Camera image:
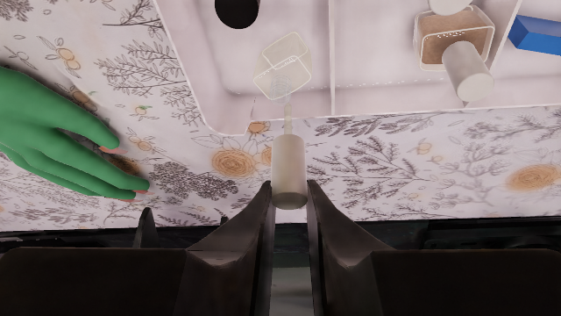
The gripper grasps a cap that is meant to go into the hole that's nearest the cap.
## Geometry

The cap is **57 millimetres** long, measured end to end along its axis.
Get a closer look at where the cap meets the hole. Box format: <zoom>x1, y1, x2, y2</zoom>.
<zoom>240, 70, 340, 170</zoom>
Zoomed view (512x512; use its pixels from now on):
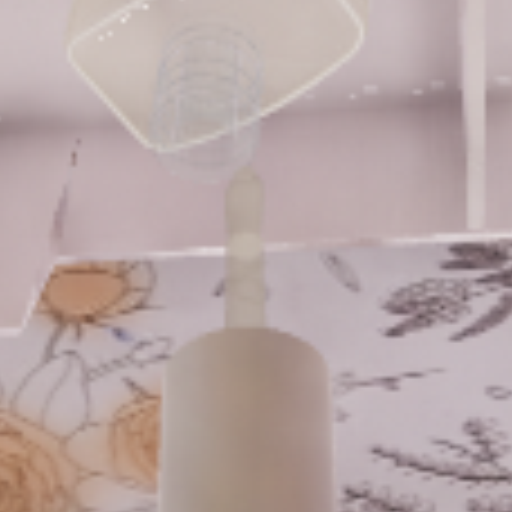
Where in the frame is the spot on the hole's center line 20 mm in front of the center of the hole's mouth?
x=189, y=279
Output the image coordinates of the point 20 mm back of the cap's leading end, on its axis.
x=245, y=322
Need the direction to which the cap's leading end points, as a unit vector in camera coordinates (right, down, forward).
[0.00, -0.80, 0.60]
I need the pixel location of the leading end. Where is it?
x=243, y=173
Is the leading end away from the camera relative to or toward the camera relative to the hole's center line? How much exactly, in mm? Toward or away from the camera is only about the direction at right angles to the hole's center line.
0.6 mm toward
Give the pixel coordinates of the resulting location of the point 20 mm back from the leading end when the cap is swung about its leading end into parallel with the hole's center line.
x=232, y=313
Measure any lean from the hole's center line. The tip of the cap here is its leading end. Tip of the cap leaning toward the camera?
Yes
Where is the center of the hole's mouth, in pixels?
x=203, y=145
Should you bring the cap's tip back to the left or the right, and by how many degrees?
The right, 4°
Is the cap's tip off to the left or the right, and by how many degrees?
The left, 4°
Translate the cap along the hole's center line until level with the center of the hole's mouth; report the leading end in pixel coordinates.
x=246, y=144
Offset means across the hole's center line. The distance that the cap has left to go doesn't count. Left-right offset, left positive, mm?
-4.4 mm
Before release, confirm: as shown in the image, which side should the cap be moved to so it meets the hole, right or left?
Left
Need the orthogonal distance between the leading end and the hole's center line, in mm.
4.4
